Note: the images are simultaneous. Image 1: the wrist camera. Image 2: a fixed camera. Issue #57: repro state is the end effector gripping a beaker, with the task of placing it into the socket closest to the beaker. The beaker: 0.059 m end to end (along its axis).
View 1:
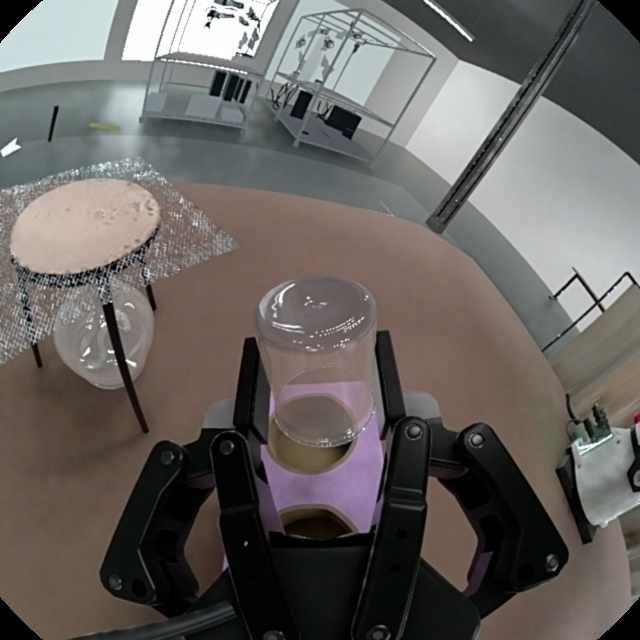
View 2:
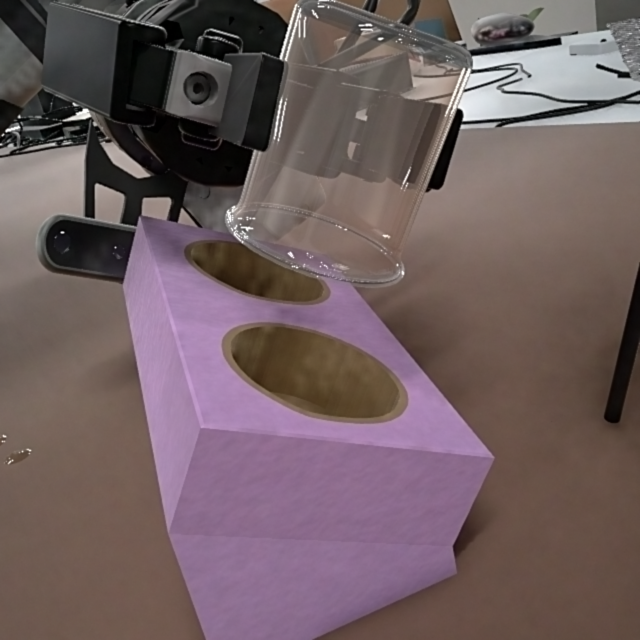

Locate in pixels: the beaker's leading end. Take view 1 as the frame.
(324, 401)

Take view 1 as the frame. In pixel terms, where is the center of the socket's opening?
(310, 430)

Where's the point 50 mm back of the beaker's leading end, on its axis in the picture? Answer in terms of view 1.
(315, 319)

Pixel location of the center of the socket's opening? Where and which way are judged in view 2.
(315, 369)

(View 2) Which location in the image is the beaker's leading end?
(314, 246)

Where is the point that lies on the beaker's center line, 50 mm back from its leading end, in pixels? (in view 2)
(377, 57)

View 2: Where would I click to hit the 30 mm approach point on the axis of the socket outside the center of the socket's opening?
(350, 273)

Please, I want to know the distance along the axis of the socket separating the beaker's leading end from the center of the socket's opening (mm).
34 mm

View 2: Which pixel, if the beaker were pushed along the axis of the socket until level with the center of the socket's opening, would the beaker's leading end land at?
(277, 357)

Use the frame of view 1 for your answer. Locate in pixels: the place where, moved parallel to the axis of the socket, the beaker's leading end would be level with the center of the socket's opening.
(329, 434)

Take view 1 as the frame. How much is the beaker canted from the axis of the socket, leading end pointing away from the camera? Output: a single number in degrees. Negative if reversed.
-2

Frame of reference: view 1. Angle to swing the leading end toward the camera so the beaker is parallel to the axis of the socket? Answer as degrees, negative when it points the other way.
-2

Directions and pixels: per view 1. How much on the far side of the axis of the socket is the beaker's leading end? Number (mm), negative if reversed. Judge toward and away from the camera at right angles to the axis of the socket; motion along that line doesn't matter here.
-5

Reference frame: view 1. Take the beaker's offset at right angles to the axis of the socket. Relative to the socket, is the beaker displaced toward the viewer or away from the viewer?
Toward the viewer

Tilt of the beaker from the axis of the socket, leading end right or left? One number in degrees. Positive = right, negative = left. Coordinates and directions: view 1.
-1

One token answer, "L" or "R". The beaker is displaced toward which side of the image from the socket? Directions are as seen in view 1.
R

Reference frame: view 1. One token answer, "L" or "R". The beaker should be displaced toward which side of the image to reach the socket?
L

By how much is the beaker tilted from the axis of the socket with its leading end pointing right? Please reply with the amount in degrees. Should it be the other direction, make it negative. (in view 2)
0

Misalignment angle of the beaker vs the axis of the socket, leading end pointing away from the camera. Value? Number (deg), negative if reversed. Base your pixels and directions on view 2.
+2

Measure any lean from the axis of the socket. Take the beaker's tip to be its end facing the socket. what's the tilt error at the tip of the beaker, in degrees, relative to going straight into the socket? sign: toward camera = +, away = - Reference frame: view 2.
-2°
